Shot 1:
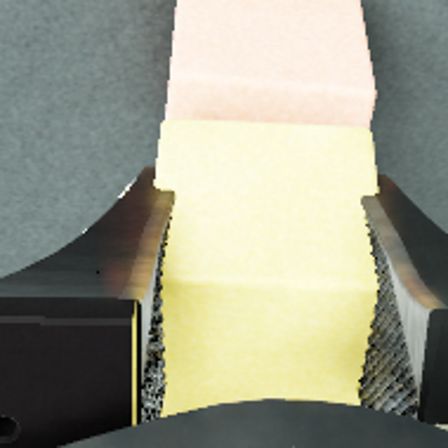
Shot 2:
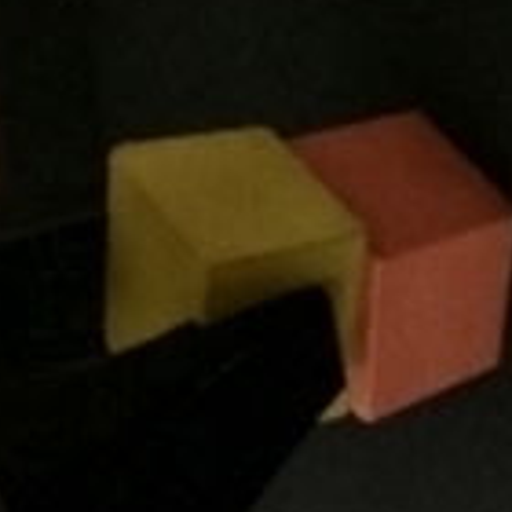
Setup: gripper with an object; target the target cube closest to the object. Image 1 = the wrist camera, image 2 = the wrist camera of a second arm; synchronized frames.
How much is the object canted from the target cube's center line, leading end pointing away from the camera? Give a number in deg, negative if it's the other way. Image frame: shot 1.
-6

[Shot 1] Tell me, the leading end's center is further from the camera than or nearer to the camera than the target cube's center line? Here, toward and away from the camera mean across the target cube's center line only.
further

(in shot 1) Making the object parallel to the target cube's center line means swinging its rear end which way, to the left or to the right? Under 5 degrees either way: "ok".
ok

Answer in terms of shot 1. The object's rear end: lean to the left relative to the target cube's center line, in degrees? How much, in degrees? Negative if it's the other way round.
+1

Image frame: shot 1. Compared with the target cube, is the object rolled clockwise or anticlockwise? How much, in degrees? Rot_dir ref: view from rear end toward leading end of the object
anticlockwise, 4 degrees

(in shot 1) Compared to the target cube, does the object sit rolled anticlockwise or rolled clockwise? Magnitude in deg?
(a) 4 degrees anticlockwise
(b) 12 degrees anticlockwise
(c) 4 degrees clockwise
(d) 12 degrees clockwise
a
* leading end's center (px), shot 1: [261, 194]
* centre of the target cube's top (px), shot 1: [261, 166]
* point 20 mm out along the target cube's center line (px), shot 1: [262, 244]
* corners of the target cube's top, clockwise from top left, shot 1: [170, 73], [377, 93], [344, 250], [154, 233]
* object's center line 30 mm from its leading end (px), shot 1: [260, 335]
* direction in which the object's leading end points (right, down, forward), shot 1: [-0.01, -0.60, 0.80]
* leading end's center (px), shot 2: [305, 268]
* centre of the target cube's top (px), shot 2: [317, 284]
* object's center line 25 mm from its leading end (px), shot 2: [193, 294]
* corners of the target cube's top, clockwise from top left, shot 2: [275, 141], [378, 259], [367, 425], [265, 306]
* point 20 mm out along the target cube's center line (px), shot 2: [229, 316]
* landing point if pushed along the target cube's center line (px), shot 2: [317, 264]
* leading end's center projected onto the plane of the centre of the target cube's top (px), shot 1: [261, 184]

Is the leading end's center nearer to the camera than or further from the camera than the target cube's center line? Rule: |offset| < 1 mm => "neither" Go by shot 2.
nearer
